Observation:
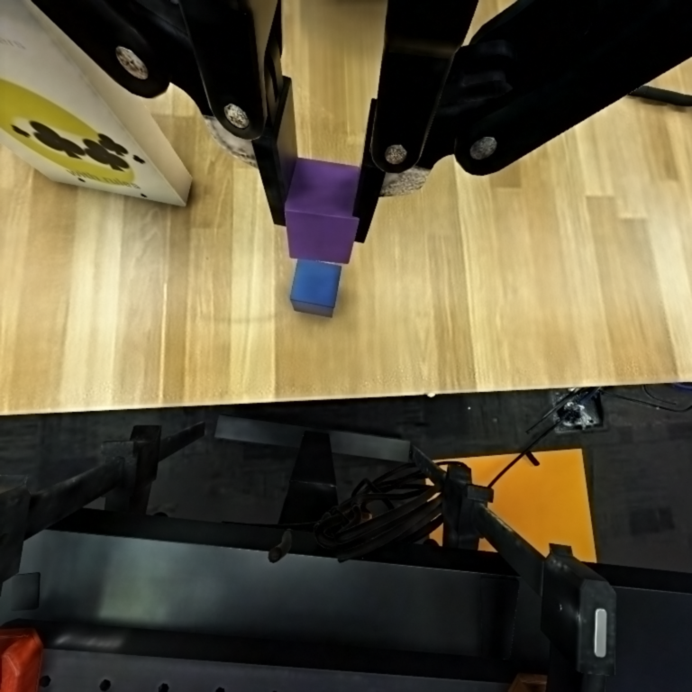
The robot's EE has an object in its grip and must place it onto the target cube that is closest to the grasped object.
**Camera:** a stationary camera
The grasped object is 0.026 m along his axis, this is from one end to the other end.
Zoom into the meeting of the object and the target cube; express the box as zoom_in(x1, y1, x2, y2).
zoom_in(210, 150, 410, 350)
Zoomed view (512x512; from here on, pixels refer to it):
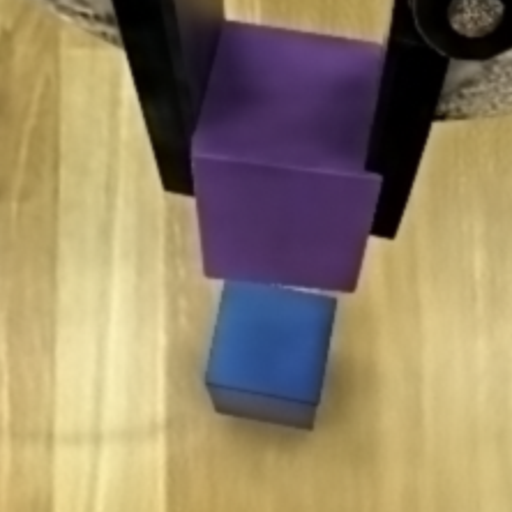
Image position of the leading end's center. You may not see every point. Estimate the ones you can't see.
(284, 226)
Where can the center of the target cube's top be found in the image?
(271, 339)
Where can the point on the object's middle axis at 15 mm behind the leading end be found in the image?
(288, 155)
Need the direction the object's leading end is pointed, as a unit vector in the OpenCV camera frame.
[-0.14, 0.32, 0.94]
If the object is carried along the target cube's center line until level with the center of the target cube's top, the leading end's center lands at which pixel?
(283, 304)
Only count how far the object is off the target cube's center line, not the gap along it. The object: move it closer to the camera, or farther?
Closer
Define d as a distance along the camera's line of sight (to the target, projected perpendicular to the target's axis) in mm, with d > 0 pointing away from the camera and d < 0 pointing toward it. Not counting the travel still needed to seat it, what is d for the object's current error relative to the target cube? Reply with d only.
8.3
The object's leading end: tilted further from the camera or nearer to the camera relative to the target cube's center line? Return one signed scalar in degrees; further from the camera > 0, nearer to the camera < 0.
-12
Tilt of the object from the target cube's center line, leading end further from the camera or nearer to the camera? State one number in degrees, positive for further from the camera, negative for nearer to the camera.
-12
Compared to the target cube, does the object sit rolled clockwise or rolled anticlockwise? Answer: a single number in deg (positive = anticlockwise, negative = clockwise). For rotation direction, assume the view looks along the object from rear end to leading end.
7
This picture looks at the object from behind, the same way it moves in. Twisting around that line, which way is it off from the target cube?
Counterclockwise.
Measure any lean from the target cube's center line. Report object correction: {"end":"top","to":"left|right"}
{"end":"top","to":"left"}
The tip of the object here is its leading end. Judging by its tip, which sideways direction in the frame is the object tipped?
Left
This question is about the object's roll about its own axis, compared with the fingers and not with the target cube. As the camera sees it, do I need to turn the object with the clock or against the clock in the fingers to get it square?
with
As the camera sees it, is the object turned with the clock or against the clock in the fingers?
against
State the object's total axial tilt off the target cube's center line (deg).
12°
